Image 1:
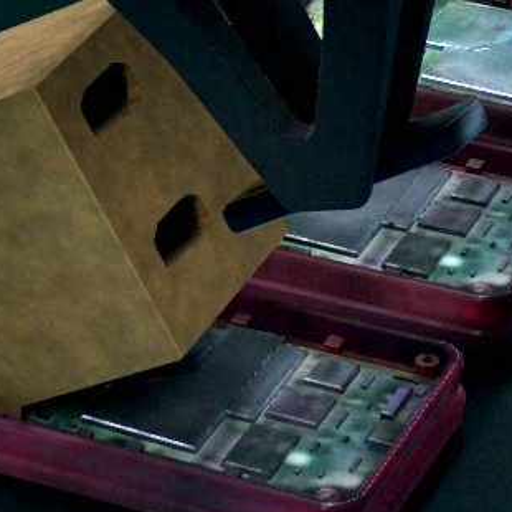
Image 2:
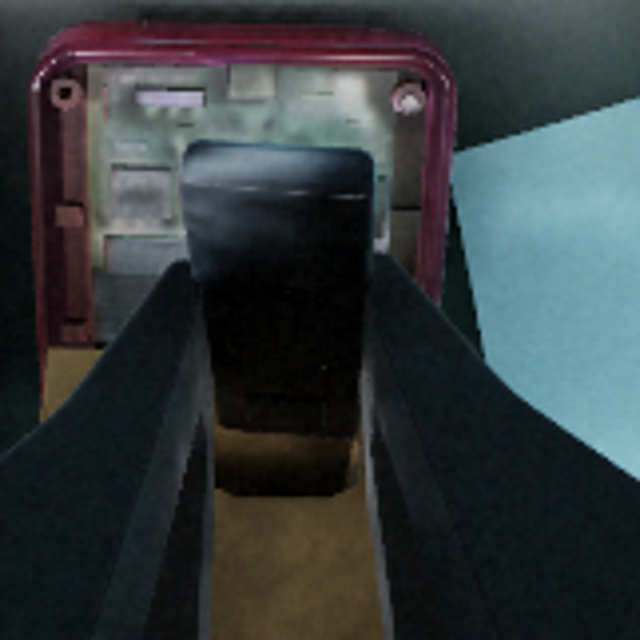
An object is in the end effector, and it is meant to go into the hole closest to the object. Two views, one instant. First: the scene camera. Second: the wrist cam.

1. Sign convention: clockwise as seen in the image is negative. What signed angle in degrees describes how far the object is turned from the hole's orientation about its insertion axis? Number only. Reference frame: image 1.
-7
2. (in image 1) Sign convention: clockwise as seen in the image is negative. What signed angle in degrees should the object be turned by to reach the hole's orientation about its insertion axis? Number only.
7
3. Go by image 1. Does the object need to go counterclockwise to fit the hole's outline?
Yes
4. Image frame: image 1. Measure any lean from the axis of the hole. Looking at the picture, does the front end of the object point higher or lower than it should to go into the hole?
lower
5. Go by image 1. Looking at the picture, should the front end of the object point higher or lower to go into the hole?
higher
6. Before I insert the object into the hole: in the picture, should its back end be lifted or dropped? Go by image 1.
Dropped
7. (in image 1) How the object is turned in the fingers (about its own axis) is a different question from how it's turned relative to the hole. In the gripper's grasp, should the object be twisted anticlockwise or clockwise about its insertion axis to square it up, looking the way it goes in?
Anticlockwise
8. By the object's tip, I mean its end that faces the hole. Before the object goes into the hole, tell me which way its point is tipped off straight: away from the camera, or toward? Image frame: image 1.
Toward
